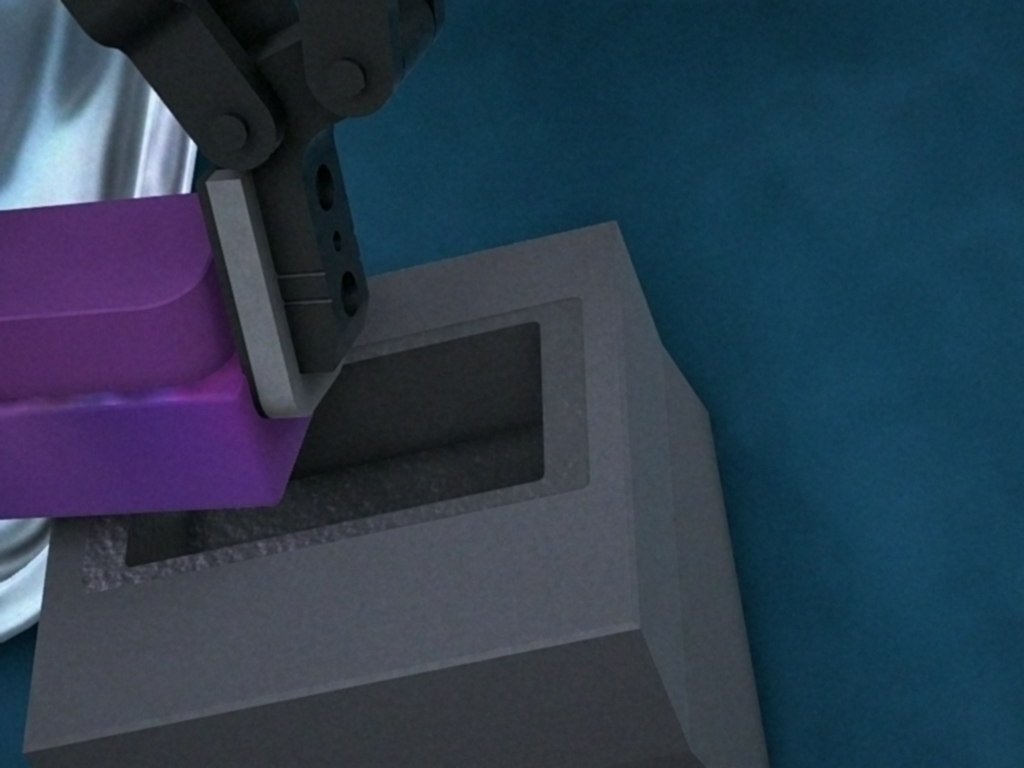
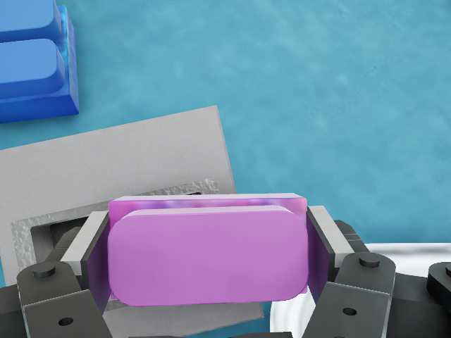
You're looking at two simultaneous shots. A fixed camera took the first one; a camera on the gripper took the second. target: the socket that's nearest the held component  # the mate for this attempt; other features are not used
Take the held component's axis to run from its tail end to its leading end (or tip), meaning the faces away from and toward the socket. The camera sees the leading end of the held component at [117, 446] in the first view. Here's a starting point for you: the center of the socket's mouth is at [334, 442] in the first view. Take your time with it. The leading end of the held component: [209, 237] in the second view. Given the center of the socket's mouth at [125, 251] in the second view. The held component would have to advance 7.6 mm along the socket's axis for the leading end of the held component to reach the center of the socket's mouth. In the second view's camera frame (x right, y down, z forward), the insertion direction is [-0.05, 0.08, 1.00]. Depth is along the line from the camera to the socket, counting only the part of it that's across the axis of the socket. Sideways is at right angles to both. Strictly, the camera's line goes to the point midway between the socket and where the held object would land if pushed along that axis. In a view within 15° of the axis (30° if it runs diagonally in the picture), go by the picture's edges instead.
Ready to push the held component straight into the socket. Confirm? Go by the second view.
No. Tilt the held component's tail end 5 degrees toward the top of the picture, pivoting on its leading end. Roll it 11 degrees anticlockwise, as seen from its tail end. Move the held component 31.0 mm to the left and 5.5 mm toward the bottom of the picture. Then push it straight in.
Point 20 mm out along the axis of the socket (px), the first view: [289, 350]
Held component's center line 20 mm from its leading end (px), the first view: [69, 345]
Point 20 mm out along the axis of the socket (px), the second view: [114, 257]
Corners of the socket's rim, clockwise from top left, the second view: [29, 227], [200, 189], [219, 275], [46, 315]
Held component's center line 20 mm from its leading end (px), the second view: [210, 248]
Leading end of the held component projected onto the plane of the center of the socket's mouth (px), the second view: [209, 236]
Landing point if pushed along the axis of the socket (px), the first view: [136, 479]

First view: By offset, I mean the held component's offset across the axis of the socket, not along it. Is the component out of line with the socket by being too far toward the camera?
No

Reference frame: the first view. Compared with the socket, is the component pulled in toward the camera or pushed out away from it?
Pushed out

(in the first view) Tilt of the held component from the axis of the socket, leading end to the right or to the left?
Left

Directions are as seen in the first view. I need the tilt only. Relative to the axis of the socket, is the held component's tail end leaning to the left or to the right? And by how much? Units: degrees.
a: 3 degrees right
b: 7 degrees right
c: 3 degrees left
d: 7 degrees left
a
